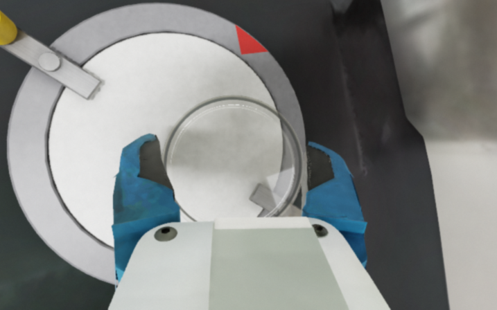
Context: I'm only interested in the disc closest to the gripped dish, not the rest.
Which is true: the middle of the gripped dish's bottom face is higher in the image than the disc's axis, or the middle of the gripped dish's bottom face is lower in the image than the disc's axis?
Lower
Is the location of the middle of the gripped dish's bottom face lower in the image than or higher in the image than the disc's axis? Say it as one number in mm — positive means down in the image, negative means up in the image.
13.5
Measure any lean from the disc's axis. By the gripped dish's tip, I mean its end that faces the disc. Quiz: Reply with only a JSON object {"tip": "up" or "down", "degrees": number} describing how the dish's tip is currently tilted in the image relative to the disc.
{"tip": "down", "degrees": 9.7}
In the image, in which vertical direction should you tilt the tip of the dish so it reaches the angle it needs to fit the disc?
Up
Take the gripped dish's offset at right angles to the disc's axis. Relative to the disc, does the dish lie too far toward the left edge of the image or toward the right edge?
It lies too far toward the right edge.
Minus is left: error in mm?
33.9 mm
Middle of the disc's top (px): [181, 145]
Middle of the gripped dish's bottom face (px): [233, 164]
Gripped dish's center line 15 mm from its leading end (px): [233, 161]
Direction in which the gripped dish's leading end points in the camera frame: [-0.06, 0.18, 0.98]
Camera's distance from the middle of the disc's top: 21.5 cm
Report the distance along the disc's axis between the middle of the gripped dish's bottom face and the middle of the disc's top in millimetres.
Hard to tell when looking along the axis: about 9 to 32 mm. A look from the side would settle it.
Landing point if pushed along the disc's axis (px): [224, 162]
